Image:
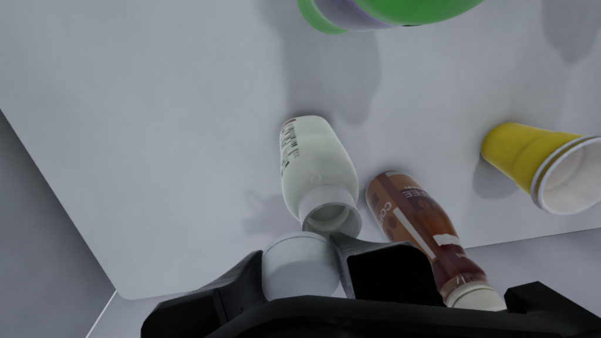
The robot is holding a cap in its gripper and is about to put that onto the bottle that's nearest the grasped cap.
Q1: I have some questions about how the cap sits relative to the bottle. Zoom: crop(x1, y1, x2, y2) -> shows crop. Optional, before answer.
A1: crop(230, 148, 420, 338)
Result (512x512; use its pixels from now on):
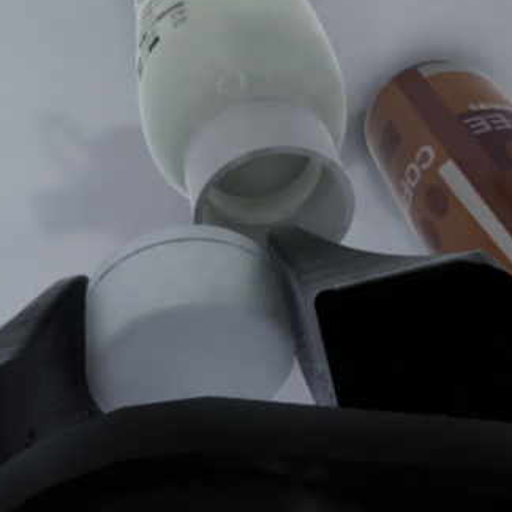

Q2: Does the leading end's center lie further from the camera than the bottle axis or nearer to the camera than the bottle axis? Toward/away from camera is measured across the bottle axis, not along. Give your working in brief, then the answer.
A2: Leading end at (182, 297), bottle at (274, 214)
Gap along the axis ≈ 7.0 mm
Pushed straight on, it lands at (180, 272)
Its miss has a component of 38.7 px further from the camera
Scale that way ≈ 3.73 px/mm
Offset = 38.7 / 3.73 = 10.4 mm
Answer: further

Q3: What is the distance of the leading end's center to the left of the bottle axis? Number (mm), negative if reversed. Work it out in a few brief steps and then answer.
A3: Leading end at (182, 297), bottle at (274, 214)
Gap along the axis ≈ 7.0 mm
Pushed straight on, it lands at (180, 272)
Its miss has a component of 103.8 px to the left
Scale that way ≈ 4.83 px/mm
Offset = 103.8 / 4.83 = 21.5 mm
Answer: +21.5

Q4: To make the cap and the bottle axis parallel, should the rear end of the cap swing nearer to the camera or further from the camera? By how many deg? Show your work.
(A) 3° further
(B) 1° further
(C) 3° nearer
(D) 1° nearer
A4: Leading end at (182, 297)
10 mm back along its center line: (188, 339)
If it were straight, that would be at (186, 336)
The difference has a component of 2.4 px further from the camera
At about 3.81 px/mm, that's 2.4 / 3.81 = 0.6 mm
Its rear end leans asin(0.6 / 10) = 3° that way, so its leading end points nearer to the camera
Answer: C
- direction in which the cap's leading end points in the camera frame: [-0.11, -0.49, 0.86]
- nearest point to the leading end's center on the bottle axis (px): (281, 237)
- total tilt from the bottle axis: 4°
